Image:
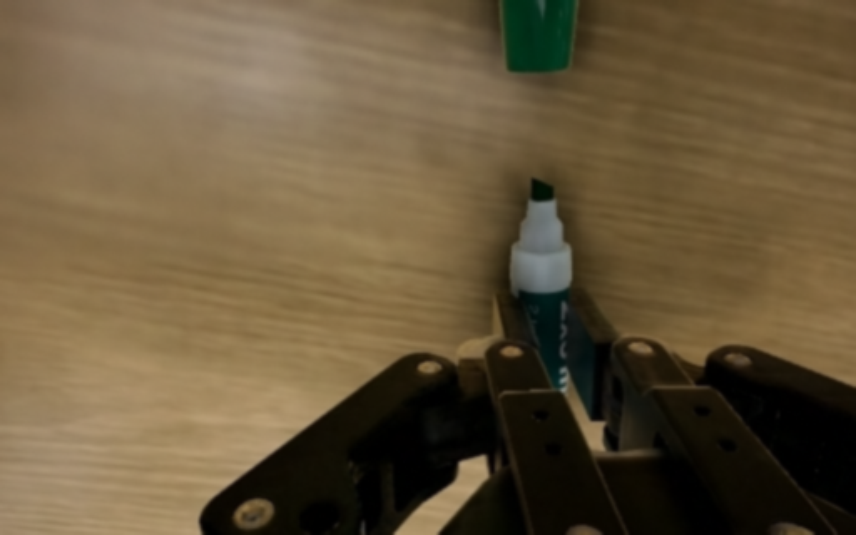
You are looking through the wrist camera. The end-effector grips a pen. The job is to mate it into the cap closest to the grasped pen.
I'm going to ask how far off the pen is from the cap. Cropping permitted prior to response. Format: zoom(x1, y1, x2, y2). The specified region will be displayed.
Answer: zoom(380, 0, 660, 280)
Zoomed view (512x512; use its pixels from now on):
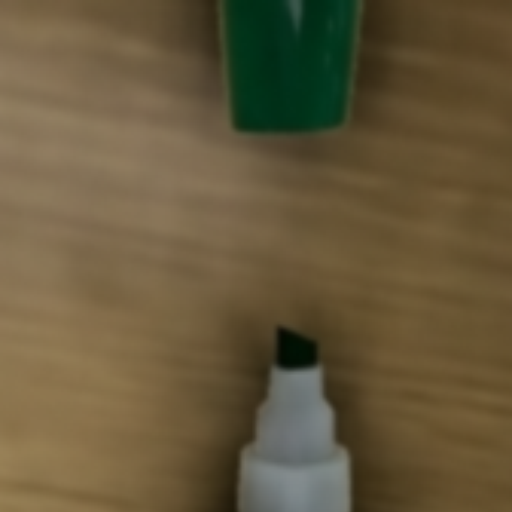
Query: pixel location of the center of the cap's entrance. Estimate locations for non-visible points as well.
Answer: (288, 126)
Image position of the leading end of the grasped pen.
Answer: (290, 325)
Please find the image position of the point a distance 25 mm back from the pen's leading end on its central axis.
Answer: (287, 487)
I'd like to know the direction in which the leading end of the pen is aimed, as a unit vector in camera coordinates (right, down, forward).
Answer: [-0.05, -0.94, -0.33]
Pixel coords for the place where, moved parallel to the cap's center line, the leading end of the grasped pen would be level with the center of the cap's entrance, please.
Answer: (293, 124)
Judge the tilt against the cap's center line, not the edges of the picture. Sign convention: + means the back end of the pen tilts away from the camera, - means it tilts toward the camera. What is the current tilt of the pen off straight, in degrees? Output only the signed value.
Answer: -6
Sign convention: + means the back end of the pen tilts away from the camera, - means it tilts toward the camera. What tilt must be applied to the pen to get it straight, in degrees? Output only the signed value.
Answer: +6
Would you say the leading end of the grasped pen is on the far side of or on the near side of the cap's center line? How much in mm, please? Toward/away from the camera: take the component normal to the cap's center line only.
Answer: Unclear from this view: somewhere between 9.0 mm to the near side and 7.0 mm to the far side. I'd look again from closer, or from another side.
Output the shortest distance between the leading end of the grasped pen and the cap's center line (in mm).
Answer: 2.6 mm
